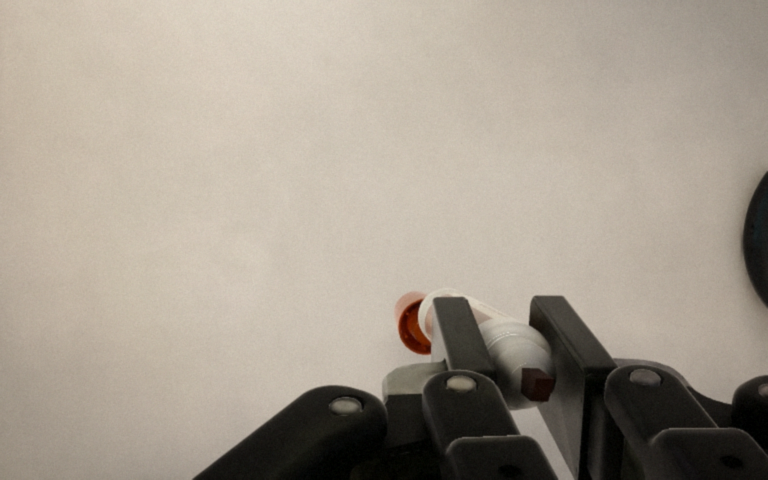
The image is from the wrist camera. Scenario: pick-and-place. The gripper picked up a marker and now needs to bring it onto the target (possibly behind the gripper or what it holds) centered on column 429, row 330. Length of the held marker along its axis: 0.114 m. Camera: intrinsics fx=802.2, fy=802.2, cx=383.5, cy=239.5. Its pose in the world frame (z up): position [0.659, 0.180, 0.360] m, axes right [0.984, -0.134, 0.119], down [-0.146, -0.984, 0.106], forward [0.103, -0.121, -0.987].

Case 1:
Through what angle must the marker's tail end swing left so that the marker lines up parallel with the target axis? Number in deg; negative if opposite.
-3
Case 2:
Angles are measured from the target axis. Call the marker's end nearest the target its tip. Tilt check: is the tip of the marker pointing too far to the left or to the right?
right
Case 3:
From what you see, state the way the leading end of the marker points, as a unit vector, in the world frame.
[0.04, -0.10, -0.99]
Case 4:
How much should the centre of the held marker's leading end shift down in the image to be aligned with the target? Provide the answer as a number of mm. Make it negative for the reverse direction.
5
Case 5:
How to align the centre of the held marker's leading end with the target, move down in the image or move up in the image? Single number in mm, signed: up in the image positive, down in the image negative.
-5
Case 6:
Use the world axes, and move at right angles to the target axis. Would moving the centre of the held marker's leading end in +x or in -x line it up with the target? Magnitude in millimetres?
-x, 5 mm
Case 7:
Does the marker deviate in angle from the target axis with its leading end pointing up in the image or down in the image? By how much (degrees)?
Down, 5°
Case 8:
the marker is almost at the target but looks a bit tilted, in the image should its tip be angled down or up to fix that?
its tip should be angled up.
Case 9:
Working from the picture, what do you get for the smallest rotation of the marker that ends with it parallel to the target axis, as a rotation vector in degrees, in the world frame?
[6, 2, 0]
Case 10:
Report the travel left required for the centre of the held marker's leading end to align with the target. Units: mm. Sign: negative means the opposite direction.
5
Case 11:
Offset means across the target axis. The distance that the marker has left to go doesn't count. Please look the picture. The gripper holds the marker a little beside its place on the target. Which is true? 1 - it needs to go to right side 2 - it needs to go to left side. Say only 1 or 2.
2
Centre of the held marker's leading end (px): [446, 316]
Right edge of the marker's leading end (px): [474, 316]
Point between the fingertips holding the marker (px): [495, 340]
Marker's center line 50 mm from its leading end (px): [475, 338]
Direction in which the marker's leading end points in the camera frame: [-0.06, -0.01, 1.00]
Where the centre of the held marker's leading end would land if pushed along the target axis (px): [445, 315]
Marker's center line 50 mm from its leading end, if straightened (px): [486, 357]
